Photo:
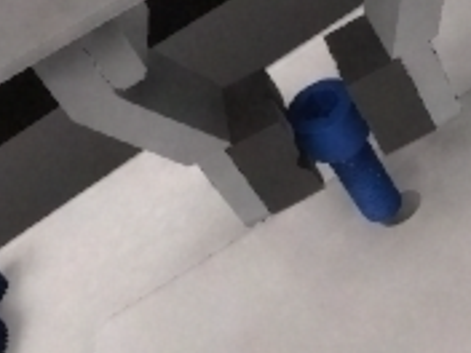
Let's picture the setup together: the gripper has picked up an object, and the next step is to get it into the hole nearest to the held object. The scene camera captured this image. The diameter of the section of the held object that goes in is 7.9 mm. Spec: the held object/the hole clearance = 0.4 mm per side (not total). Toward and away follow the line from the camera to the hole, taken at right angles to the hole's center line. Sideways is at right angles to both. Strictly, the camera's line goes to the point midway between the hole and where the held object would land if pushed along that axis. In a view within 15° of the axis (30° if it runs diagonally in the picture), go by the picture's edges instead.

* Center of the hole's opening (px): (399, 207)
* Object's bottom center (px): (381, 205)
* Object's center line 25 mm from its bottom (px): (325, 115)
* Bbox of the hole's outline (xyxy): [378, 189, 420, 225]
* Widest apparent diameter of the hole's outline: 48 px
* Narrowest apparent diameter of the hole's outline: 27 px
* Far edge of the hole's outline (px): (391, 197)
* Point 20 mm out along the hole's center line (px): (340, 130)
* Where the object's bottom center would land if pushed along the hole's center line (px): (385, 210)
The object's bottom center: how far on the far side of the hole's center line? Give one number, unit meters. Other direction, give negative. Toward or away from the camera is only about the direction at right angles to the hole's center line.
0.002
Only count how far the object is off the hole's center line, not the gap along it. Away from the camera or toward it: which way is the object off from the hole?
away
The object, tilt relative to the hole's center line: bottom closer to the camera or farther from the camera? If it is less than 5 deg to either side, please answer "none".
Farther
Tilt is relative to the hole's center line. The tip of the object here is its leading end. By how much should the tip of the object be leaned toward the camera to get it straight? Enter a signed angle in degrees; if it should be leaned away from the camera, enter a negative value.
13°
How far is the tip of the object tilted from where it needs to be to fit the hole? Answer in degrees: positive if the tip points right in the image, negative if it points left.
-4°
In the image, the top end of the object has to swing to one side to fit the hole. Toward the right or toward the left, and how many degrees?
Toward the left, 4°
